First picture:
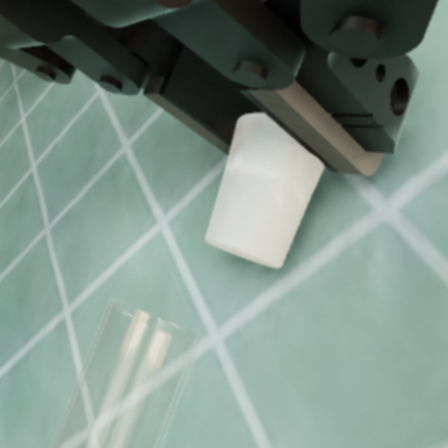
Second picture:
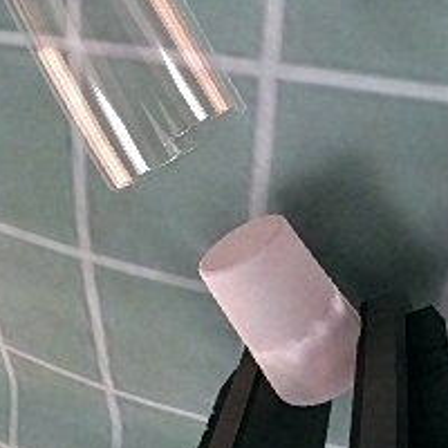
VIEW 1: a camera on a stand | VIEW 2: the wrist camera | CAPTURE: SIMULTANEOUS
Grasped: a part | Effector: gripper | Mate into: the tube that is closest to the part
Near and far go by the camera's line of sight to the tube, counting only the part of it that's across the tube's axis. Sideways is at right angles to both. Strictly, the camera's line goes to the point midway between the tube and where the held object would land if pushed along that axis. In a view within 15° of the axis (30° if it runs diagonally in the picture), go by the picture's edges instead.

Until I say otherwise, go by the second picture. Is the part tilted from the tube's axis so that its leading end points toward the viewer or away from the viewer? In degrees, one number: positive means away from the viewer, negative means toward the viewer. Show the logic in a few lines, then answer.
Leading end at (239, 242)
20 mm back along its center line: (303, 333)
If it were straight, that would be at (302, 333)
The difference has a component of 1.1 px toward the viewer
At about 3.05 px/mm, that's 1.1 / 3.05 = 0.4 mm
Its back end leans asin(0.4 / 20) = 1° that way, so its leading end points away from the viewer
Answer: 1

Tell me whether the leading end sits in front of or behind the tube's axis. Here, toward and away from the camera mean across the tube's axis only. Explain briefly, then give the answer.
The second picture: leading end at (239, 242), tube at (178, 148)
The first picture: leading end at (241, 255), tube at (154, 318)
Let g be the gap along the axis, d the offset away from the second picture's camera, and s the offset to the right in the second picture
s ≈ 0.1 mm
In the second picture it looks 17.2 mm out along the axis: 0.99 g - 0.12 d = 17.2
In the first picture it looks 11.6 mm across the axis (right is positive): 0.96 d - 0.27 s = 11.6
Solving: g = 18.8 mm, d = 12.1 mm
Answer: behind

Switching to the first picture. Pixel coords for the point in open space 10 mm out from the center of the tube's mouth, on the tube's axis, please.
(172, 272)

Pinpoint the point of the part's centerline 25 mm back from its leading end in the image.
(280, 144)

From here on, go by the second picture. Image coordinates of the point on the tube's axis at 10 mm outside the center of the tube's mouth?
(220, 214)

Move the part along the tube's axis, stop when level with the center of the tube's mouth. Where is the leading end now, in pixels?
(174, 139)

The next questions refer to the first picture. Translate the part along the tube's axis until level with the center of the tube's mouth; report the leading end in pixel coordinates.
(208, 340)
